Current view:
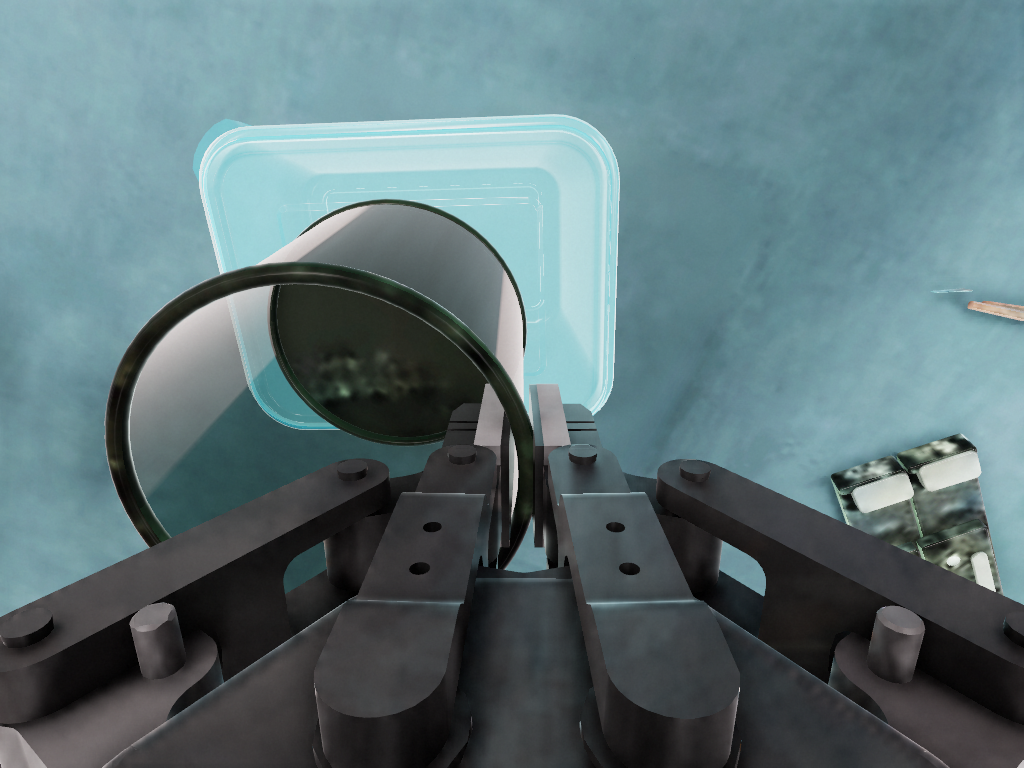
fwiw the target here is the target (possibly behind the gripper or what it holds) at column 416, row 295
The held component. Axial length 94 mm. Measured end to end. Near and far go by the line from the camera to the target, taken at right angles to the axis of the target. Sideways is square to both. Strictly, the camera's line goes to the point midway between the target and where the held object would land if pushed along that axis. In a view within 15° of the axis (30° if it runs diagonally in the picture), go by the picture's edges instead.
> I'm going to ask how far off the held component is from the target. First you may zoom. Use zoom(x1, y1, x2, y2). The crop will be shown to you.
zoom(140, 50, 700, 610)
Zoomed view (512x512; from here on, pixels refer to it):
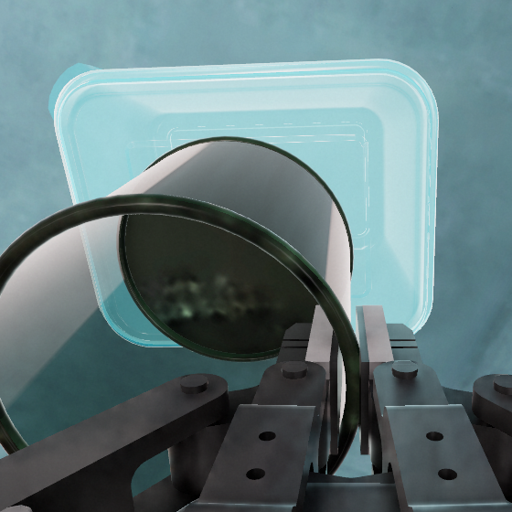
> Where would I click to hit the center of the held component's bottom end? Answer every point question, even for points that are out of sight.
(236, 255)
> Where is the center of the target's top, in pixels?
(252, 224)
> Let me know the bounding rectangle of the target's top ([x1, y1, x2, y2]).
[122, 135, 370, 301]
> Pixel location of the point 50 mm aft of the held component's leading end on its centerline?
(206, 311)
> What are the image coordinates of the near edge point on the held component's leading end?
(291, 152)
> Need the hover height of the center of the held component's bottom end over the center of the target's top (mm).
21.8 mm
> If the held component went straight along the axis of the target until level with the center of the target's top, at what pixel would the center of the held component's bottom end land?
(247, 234)
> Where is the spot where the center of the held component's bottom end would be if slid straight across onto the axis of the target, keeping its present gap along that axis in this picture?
(241, 245)
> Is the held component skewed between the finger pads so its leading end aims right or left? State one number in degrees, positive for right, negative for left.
+1
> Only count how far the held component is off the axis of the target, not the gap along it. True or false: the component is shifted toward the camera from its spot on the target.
False
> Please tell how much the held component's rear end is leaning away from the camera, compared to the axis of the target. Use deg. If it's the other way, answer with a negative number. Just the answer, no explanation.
-4
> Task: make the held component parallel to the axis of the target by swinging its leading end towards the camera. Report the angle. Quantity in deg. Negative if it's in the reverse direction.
+4
